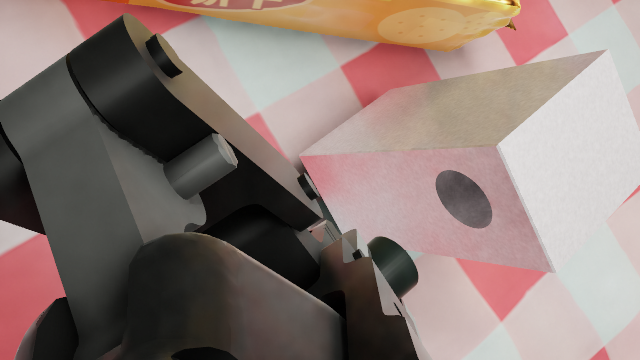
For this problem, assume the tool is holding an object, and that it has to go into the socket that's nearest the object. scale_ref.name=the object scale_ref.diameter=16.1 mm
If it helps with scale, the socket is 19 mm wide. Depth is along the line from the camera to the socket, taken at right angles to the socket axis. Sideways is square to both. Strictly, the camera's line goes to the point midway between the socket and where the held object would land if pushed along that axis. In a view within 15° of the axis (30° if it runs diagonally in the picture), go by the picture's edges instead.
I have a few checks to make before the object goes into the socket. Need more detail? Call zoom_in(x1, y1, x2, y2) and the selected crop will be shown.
zoom_in(350, 140, 520, 310)
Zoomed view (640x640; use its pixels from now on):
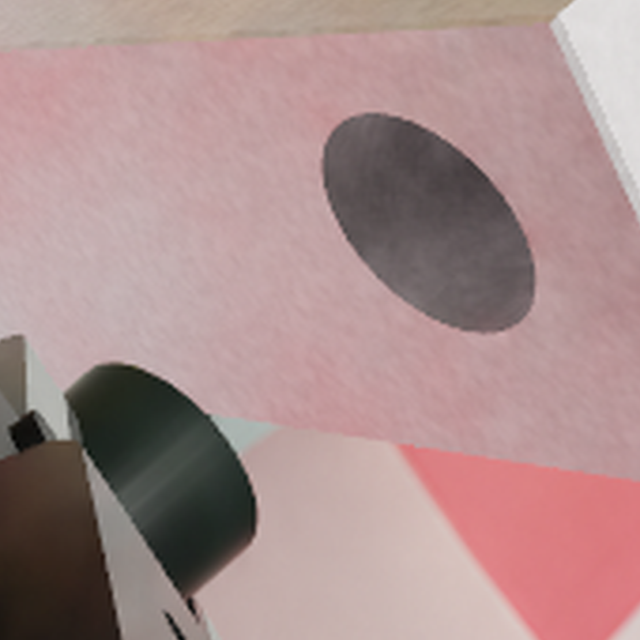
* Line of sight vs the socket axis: 56°
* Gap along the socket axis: 26.3 mm
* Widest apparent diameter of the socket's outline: 269 px
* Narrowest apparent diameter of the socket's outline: 149 px
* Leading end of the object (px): (168, 457)
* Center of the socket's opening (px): (425, 224)
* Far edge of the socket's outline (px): (372, 272)
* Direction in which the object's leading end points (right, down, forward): [0.70, -0.52, 0.48]

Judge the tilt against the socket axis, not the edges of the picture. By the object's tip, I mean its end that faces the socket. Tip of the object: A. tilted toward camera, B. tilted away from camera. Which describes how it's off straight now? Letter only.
B
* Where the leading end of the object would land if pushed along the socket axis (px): (410, 242)

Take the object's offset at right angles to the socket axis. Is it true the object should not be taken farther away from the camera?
Yes

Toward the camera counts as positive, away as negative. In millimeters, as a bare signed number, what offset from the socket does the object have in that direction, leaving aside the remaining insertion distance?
-3.0
